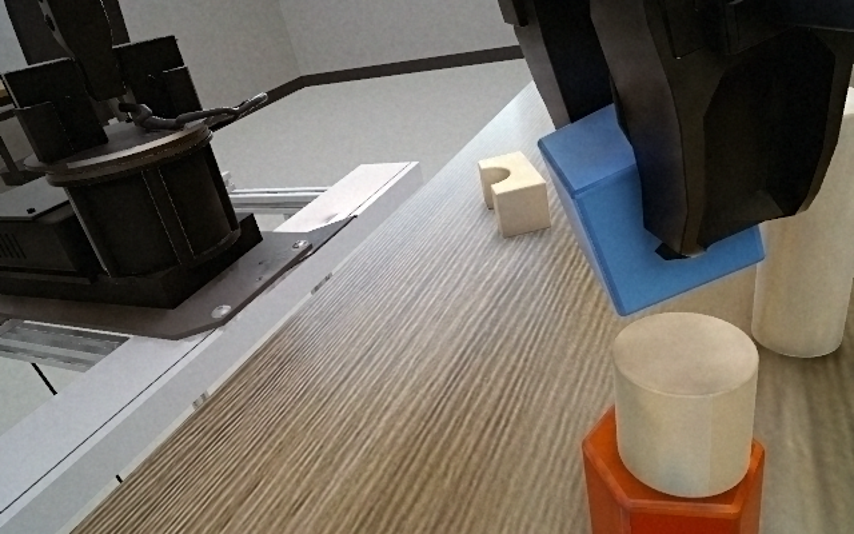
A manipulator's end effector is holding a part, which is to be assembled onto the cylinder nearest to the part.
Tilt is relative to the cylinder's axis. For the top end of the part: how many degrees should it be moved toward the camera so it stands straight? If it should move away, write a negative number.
-8°
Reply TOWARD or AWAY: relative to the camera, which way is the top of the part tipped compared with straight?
TOWARD
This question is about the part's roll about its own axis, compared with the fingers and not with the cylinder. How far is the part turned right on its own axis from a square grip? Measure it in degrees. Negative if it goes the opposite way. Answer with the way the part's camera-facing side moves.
-9
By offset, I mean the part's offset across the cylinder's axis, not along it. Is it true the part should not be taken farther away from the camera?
Yes
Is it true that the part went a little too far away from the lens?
Yes
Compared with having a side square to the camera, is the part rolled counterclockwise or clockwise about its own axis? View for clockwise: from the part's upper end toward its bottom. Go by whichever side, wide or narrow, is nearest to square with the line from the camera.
Counterclockwise
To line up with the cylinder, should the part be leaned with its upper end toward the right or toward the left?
Its upper end should be leaned toward the right.
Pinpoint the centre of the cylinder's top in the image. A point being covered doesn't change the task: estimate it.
(681, 349)
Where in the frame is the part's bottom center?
(662, 252)
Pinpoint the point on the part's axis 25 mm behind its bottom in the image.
(627, 148)
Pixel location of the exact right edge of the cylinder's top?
(759, 351)
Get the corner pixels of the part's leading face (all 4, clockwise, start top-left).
(578, 246), (696, 195), (769, 260), (620, 321)
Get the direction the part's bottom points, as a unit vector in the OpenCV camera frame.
[0.44, 0.76, 0.47]
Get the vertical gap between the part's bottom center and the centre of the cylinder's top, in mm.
21.2 mm
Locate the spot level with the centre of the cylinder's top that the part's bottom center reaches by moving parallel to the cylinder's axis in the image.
(664, 336)
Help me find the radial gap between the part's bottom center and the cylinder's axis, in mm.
5.7 mm
